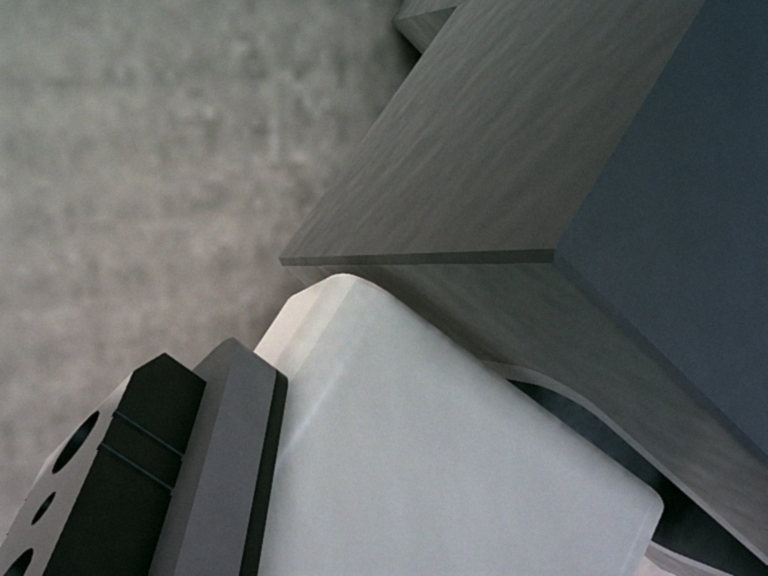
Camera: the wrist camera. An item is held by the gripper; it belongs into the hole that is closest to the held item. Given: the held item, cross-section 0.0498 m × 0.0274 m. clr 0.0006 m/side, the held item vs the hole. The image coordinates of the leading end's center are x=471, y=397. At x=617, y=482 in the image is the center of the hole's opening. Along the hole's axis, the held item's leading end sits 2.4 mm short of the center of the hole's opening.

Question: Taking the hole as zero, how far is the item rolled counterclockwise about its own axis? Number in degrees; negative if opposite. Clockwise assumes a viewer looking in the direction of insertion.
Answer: 10
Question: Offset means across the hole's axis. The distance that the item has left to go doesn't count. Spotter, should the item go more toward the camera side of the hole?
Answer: No
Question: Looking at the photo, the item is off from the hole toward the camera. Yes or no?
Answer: Yes
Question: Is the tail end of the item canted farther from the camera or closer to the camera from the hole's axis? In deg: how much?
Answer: 4 degrees closer
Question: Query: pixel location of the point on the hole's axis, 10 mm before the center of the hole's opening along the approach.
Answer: x=581, y=549
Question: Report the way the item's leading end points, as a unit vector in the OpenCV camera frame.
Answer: [0.50, -0.80, 0.34]
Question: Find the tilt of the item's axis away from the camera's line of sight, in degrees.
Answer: 74
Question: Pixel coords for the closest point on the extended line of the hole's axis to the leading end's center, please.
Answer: x=608, y=498
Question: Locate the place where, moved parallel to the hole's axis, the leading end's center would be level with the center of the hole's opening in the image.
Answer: x=480, y=381
